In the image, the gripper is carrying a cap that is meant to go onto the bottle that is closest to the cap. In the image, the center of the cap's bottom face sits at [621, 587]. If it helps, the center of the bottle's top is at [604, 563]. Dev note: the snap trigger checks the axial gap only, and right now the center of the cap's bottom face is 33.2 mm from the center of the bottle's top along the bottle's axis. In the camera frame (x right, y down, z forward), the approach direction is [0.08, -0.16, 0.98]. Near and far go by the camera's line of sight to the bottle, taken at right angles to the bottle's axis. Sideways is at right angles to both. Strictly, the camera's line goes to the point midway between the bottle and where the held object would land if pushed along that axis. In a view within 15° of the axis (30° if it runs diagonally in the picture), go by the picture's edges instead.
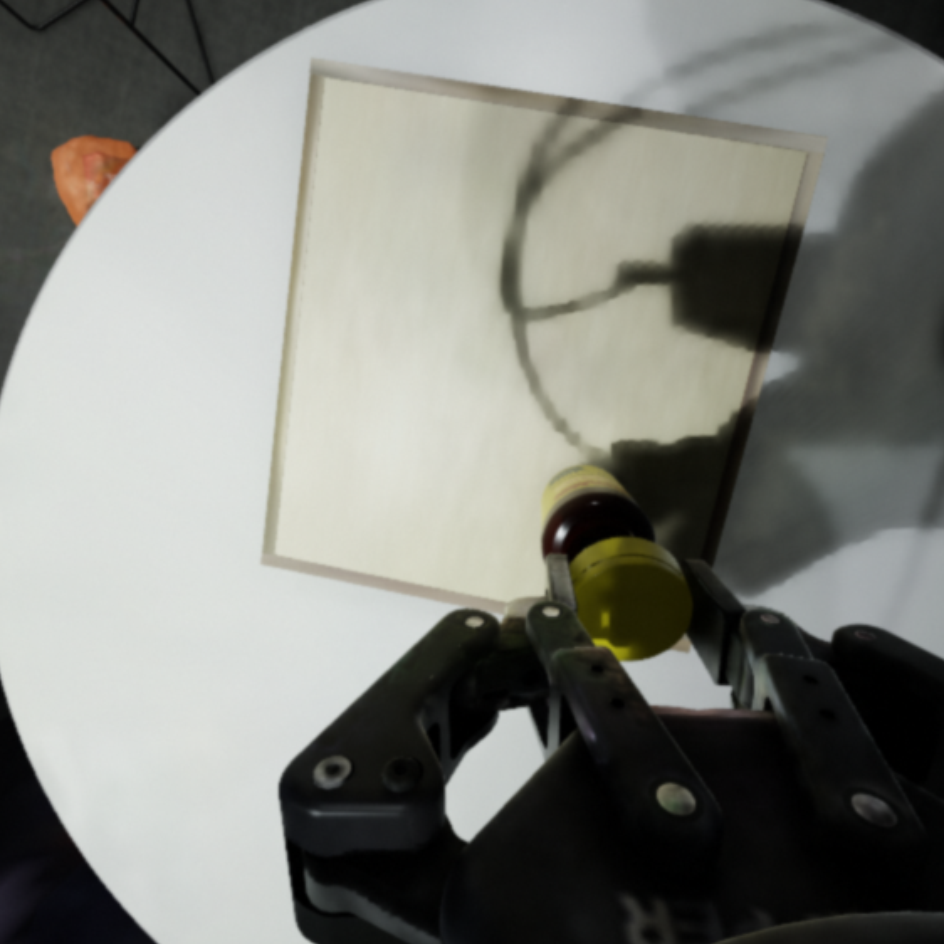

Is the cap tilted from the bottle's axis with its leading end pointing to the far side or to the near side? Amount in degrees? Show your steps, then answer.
If it were straight, the cap would be seen about 24° from end-on
It's seen about 38° from end-on
Its tail end leans 38 - 24 = 14° to the far side, so its leading end points to the near side
Final answer: Near side, 14°
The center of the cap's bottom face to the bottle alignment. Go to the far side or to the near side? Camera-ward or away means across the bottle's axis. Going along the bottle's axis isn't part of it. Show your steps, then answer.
Leading end at [621, 587], bottle at [604, 563]
Gap along the axis ≈ 33.2 mm
Pushed straight on, it lands at [608, 555]
Its miss has a component of 6.7 px to the near side
Scale that way ≈ 2.39 px/mm
Offset = 6.7 / 2.39 = 2.8 mm
Final answer: Far side
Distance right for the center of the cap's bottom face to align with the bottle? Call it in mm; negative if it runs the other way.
-2.7
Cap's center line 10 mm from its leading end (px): [627, 606]
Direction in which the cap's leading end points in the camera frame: [0.05, -0.41, 0.91]
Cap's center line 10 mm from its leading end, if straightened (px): [626, 599]
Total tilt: 15°
